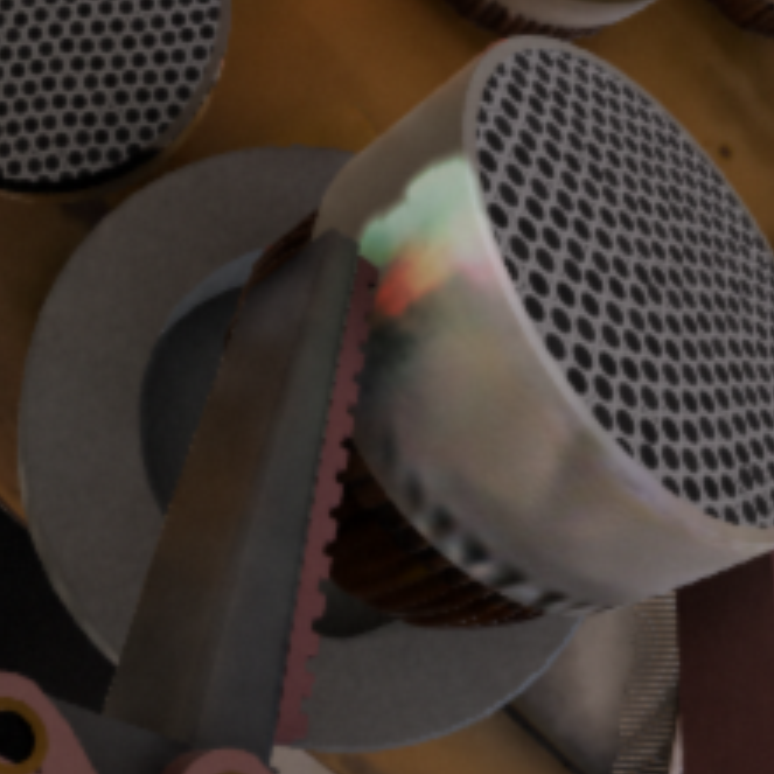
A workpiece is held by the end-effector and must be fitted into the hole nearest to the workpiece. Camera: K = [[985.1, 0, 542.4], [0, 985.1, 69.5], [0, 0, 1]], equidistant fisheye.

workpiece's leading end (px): [410, 420]
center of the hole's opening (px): [348, 431]
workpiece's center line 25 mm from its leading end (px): [514, 362]
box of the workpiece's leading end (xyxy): [222, 233, 561, 631]
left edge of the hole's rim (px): [140, 388]
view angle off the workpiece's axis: 48 deg
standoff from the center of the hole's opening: 28 mm
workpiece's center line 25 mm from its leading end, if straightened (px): [474, 383]
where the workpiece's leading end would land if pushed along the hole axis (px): [355, 451]
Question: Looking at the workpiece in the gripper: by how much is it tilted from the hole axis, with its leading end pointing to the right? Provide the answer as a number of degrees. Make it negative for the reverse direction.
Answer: -18
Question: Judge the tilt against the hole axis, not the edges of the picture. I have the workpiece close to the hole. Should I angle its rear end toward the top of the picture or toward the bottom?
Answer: Bottom
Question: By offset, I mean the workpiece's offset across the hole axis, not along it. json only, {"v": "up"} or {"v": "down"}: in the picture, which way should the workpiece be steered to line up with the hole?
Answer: {"v": "up"}
